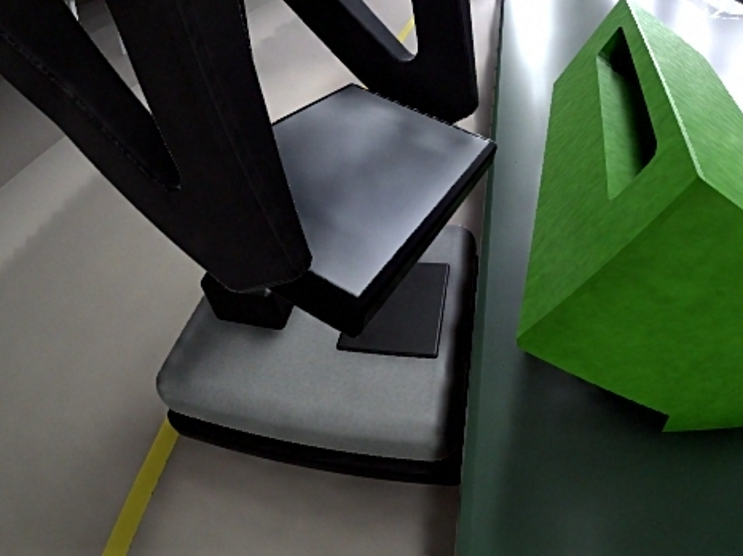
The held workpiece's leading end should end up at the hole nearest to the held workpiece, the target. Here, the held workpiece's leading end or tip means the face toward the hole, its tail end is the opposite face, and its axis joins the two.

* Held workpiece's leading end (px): (445, 220)
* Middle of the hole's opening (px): (618, 88)
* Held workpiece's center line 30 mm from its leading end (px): (286, 143)
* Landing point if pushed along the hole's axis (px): (509, 259)
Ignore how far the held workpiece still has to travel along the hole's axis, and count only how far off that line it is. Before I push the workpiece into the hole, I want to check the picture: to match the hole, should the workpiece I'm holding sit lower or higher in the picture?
higher
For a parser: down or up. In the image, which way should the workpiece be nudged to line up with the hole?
up
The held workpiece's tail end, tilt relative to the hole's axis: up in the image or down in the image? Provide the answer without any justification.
Down
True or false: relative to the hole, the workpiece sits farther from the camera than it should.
False
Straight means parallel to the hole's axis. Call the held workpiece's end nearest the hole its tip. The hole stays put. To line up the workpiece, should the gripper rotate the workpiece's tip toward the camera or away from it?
Rotate the tip 17.6° away from the camera.
